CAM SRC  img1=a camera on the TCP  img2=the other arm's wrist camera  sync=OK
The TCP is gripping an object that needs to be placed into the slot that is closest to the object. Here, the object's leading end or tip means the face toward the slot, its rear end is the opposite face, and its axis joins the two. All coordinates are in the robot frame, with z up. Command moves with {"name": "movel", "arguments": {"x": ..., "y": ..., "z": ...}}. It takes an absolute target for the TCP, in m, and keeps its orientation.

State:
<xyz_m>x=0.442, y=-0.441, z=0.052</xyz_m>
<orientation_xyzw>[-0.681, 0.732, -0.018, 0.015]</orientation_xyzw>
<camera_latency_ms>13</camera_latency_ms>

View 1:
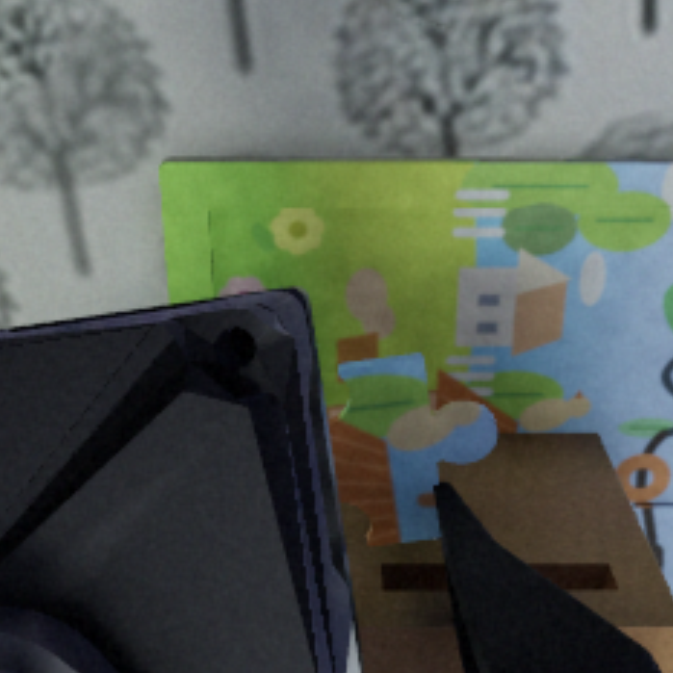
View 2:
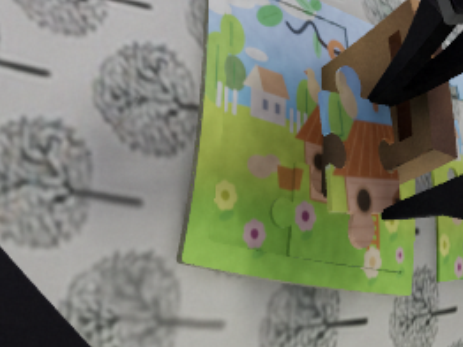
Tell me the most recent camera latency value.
13 ms
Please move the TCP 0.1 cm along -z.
{"name": "movel", "arguments": {"x": 0.442, "y": -0.441, "z": 0.051}}
